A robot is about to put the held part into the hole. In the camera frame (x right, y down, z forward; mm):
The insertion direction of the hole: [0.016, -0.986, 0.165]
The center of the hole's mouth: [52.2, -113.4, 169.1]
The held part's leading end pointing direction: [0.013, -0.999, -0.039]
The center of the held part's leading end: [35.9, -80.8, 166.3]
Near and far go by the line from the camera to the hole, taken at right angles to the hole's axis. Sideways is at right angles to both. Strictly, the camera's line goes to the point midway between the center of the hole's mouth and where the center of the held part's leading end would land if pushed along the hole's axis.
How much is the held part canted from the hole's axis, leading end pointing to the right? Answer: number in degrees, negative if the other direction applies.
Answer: 3

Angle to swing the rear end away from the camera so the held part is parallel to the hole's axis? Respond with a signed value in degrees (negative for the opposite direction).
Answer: -11

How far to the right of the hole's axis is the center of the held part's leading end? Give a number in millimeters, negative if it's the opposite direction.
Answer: -15.9
